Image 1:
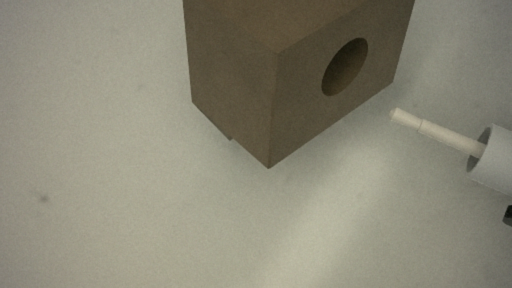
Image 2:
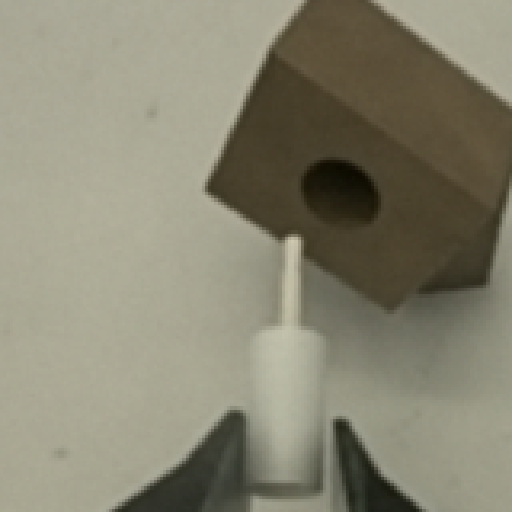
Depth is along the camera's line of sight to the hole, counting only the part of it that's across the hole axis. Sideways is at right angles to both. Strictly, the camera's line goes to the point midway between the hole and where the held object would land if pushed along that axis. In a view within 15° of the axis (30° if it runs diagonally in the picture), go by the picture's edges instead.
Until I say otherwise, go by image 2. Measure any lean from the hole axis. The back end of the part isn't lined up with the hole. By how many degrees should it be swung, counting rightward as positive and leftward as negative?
-23°

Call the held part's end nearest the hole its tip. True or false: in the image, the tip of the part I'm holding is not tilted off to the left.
False

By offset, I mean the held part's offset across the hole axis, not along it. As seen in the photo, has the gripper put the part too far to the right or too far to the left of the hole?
It has put it too far to the left.

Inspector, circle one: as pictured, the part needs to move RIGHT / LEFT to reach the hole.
Right

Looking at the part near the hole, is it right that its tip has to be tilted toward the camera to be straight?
No

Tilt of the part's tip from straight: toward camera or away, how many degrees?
Toward, 11°

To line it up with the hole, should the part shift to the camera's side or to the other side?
the other side
